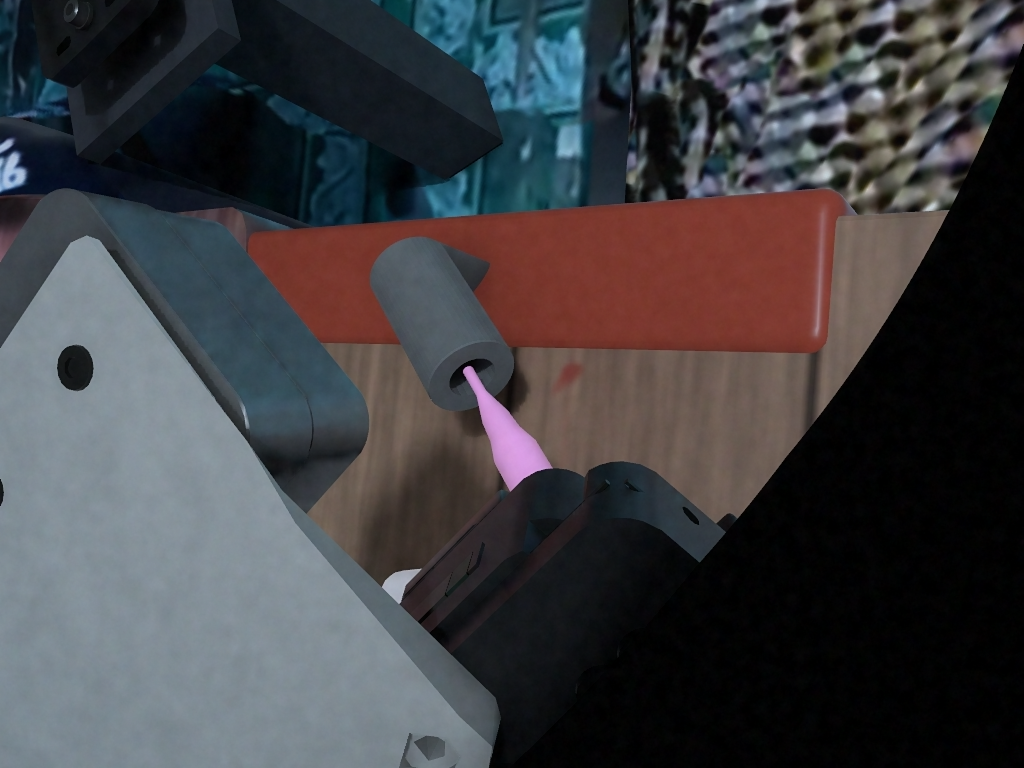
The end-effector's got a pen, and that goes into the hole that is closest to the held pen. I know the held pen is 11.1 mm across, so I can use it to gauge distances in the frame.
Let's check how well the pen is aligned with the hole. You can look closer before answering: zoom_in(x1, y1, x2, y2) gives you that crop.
zoom_in(330, 270, 550, 490)
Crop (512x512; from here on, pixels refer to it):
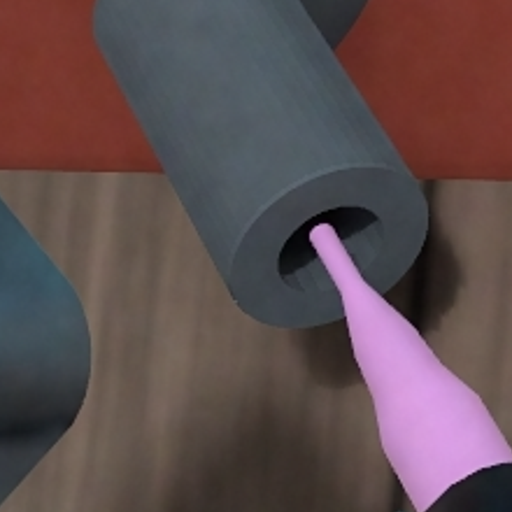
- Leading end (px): (321, 233)
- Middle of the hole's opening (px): (331, 249)
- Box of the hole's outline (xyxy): [278, 206, 383, 292]
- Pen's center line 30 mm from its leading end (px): (432, 425)
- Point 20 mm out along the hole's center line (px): (403, 372)
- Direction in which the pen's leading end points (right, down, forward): [-0.41, -0.66, 0.63]
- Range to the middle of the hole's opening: 23.8 cm
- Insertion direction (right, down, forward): [-0.42, -0.66, 0.62]
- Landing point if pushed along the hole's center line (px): (313, 220)
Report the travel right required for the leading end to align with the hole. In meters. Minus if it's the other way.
0.0000
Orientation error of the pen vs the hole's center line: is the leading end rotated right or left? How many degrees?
0°
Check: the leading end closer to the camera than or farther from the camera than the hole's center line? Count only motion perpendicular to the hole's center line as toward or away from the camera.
Closer
